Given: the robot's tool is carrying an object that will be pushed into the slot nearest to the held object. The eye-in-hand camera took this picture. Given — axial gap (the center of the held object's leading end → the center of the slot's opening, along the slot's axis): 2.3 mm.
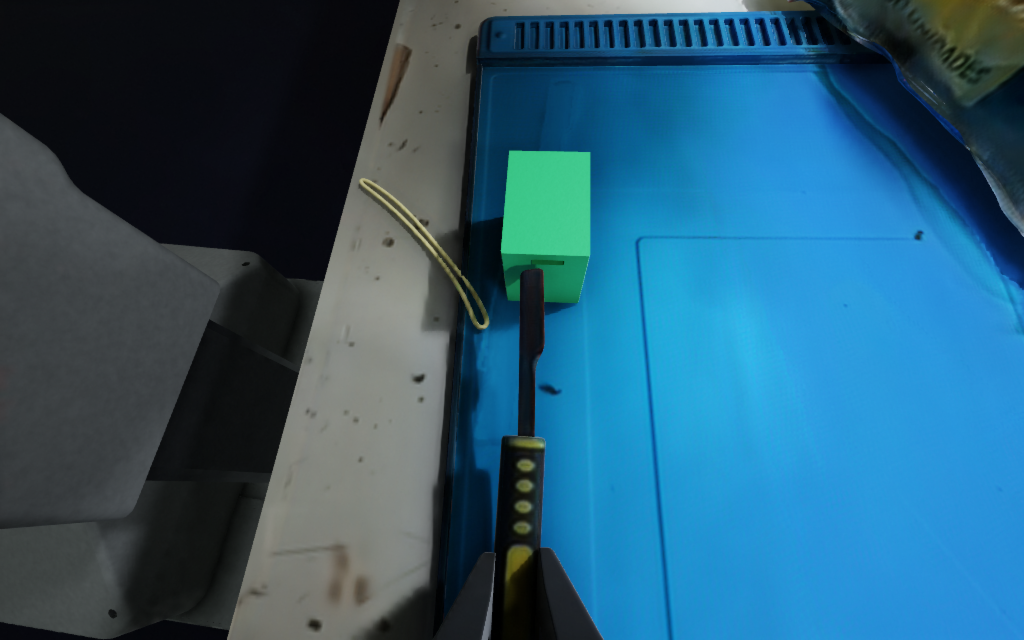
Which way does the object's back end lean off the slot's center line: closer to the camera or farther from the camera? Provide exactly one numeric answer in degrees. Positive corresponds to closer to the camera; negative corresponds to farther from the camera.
-8
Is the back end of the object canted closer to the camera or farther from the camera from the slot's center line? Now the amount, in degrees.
Farther, 8°
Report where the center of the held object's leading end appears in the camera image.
(532, 268)
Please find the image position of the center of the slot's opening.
(547, 262)
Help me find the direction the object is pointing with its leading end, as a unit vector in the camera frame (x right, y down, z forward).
[0.06, -0.97, 0.22]
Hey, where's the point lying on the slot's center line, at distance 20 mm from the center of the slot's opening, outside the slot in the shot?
(544, 330)
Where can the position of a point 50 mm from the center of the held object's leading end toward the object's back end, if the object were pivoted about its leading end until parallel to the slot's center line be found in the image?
(522, 460)
